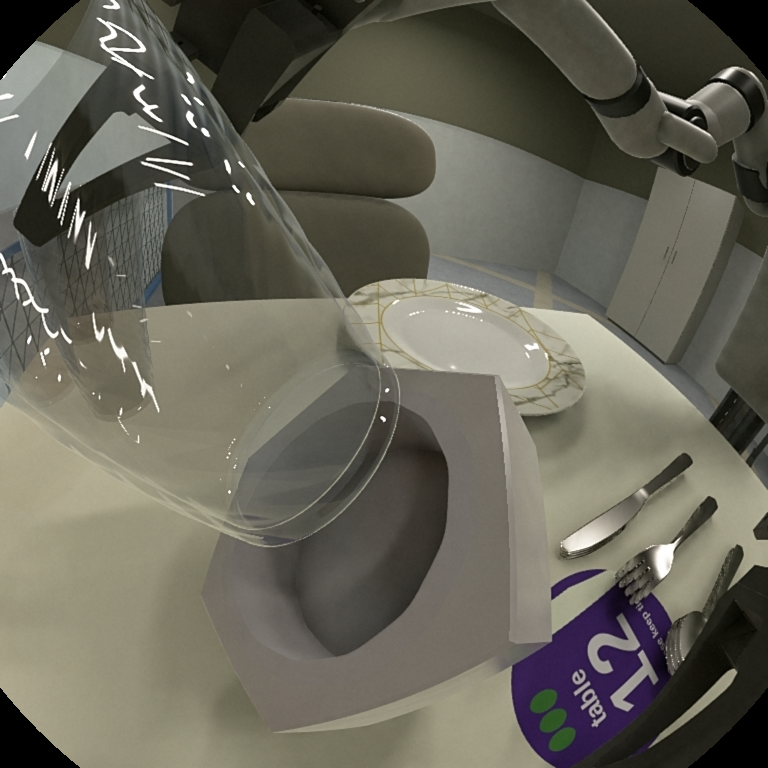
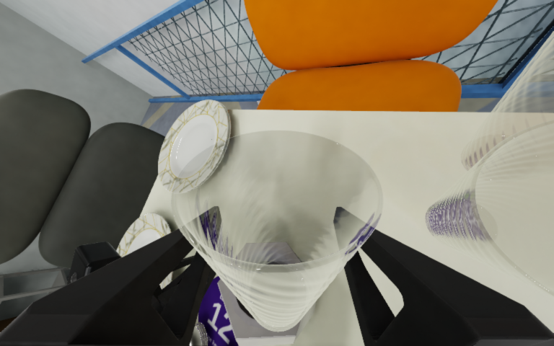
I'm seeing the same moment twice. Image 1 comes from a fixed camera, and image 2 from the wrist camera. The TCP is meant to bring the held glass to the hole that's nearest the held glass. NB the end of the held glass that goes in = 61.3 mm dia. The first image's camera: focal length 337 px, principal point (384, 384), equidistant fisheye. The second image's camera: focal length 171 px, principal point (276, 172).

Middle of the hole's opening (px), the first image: (316, 516)
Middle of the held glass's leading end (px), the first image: (303, 440)
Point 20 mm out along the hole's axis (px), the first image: (247, 473)
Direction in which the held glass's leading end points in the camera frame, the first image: [0.54, 0.63, 0.55]
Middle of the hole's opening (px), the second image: (266, 280)
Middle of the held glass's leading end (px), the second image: (278, 292)
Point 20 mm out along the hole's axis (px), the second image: (265, 272)
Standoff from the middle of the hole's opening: 7.3 mm
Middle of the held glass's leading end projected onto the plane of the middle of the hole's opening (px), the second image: (277, 295)
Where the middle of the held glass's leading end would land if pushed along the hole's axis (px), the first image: (322, 455)
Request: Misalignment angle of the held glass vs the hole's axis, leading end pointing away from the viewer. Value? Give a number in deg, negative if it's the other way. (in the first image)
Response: +1
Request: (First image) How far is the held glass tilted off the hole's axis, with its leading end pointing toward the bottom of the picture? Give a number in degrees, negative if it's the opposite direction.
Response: +1
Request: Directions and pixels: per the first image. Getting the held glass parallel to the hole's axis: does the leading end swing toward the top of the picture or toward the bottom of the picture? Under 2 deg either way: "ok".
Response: ok
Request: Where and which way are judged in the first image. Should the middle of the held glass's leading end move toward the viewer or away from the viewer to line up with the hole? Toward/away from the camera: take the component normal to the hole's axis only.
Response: Toward
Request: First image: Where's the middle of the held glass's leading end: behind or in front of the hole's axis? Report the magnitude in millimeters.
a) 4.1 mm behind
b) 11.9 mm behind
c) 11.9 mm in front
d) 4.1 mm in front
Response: b
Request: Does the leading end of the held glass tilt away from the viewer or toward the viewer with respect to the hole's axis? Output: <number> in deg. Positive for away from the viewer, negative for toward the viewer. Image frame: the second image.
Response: +1
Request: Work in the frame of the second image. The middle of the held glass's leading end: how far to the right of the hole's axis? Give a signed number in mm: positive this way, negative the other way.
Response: +12.1
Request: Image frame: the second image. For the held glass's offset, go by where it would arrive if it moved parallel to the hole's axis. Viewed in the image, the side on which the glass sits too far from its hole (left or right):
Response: Right
